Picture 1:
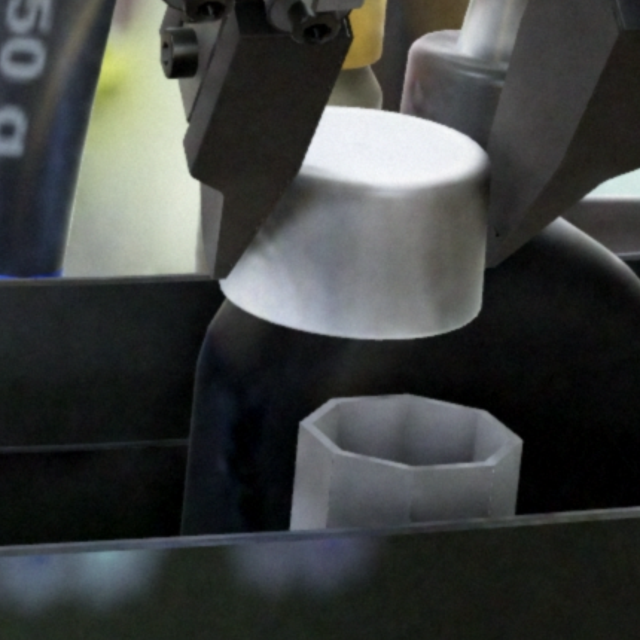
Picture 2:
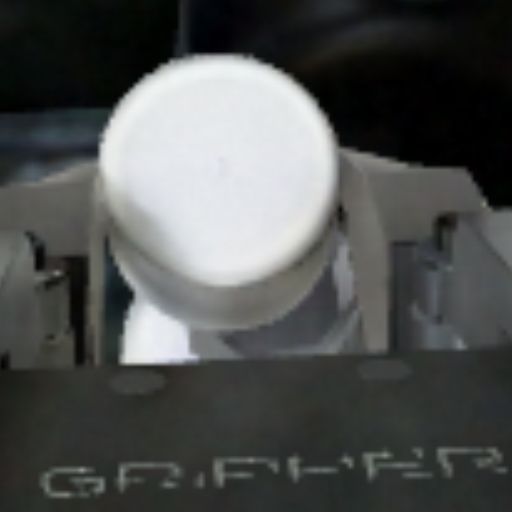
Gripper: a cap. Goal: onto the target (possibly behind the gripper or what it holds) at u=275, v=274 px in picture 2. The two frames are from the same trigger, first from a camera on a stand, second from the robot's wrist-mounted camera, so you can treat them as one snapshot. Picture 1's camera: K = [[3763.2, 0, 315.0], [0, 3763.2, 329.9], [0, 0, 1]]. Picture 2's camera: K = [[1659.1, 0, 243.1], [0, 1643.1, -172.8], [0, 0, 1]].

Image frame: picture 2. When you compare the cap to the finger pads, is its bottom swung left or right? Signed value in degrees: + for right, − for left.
-1
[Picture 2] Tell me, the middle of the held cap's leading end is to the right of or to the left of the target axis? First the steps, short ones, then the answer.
Bottom at (219, 216), target at (275, 274)
Gap along the axis ≈ 17.1 mm
Pushed straight on, it lands at (214, 258)
Its miss has a component of 62.6 px left
Scale that way ≈ 6.81 px/mm
Offset = 62.6 / 6.81 = 9.2 mm
Answer: left
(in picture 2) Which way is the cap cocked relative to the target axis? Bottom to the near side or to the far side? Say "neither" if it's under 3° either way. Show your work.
If it were straight, the cap would be seen about 21° from end-on
It's seen about 19° from end-on
Its rear end leans 21 - 19 = 2° to the near side, so its bottom points to the far side
Answer: neither
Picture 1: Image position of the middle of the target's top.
(413, 431)
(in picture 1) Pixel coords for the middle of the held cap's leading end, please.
(350, 294)
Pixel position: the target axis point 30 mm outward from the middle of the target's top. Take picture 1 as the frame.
(436, 198)
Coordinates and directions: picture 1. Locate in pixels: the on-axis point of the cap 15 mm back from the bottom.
(360, 176)
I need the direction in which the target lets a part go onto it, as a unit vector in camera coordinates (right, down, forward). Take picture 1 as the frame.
[-0.09, 0.94, 0.32]
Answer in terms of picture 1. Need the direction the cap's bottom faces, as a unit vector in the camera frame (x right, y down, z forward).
[-0.08, 0.93, 0.35]
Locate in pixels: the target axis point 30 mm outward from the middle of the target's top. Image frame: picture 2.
(292, 197)
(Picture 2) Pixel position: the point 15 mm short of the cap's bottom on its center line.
(223, 177)
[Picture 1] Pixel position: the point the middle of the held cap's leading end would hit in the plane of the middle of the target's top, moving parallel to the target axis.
(338, 425)
